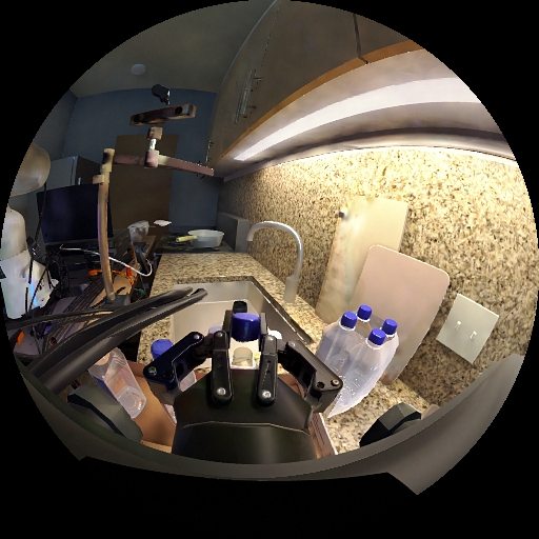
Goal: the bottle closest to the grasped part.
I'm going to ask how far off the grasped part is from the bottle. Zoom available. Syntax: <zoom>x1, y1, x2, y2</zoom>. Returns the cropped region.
<zoom>180, 280, 290, 390</zoom>
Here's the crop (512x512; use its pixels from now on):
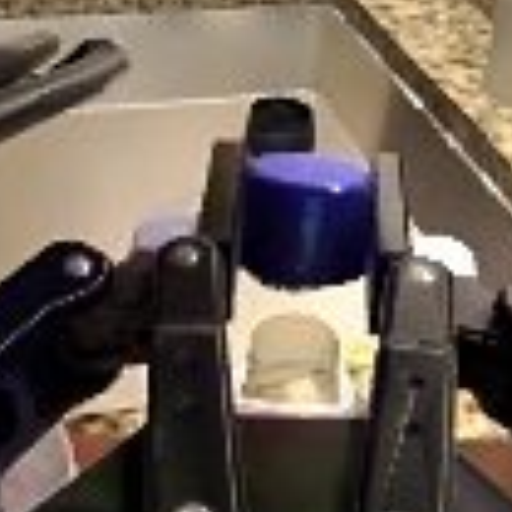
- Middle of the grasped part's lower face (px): (300, 262)
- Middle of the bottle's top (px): (294, 342)
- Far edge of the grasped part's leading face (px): (302, 240)
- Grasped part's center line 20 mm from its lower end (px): (308, 176)
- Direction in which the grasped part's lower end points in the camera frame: [-0.11, 0.99, -0.01]
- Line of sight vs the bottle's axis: 44°
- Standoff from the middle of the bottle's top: 37.1 mm
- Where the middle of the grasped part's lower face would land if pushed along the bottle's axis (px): (291, 375)
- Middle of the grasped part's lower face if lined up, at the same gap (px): (304, 231)

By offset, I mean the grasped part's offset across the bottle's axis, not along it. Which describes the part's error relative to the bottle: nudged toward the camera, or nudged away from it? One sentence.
It's nudged toward the camera.

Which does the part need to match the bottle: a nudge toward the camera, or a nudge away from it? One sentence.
It needs a nudge away from the camera.

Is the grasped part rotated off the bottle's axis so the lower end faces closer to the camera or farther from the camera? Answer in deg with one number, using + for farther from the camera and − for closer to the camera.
-19

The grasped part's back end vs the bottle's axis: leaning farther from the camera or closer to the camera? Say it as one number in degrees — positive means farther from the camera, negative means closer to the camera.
+19
